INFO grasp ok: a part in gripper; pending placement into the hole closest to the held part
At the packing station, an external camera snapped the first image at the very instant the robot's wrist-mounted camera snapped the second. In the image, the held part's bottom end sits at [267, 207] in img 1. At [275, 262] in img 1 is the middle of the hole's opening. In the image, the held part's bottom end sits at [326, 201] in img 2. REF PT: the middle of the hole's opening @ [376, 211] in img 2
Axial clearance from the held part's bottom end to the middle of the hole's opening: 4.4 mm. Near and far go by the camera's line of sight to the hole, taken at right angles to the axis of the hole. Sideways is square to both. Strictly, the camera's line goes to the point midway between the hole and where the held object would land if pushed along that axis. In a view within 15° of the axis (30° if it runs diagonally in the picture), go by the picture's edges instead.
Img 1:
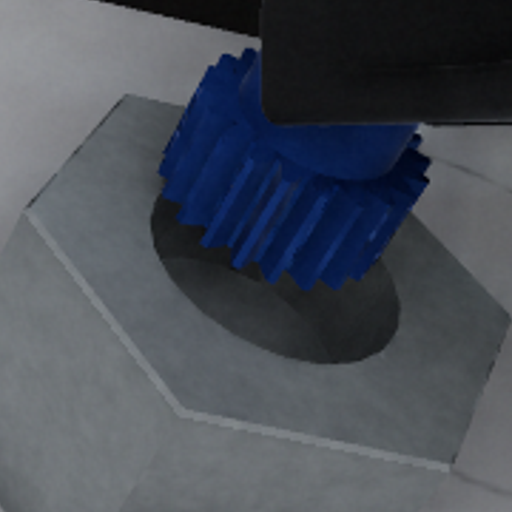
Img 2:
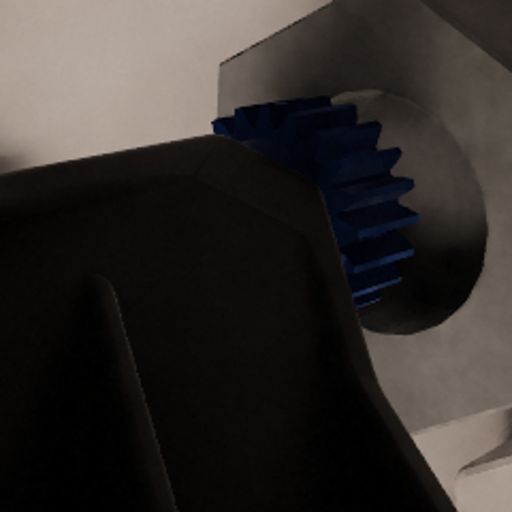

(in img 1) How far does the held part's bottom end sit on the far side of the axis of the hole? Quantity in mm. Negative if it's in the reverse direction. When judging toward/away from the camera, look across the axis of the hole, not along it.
+1.1

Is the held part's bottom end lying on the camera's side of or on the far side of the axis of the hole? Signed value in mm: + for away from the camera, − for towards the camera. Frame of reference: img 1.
+1.1

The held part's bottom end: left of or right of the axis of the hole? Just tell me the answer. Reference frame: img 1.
Left

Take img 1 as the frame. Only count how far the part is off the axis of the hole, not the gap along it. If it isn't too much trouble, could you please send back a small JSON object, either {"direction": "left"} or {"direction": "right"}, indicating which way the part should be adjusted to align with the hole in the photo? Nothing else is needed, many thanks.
{"direction": "right"}
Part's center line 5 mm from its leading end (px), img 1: [290, 168]
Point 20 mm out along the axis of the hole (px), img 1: [374, 108]
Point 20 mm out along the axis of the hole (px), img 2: [262, 245]
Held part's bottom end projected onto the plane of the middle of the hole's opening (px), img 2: [349, 195]
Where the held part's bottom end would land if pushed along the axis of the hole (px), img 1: [247, 238]
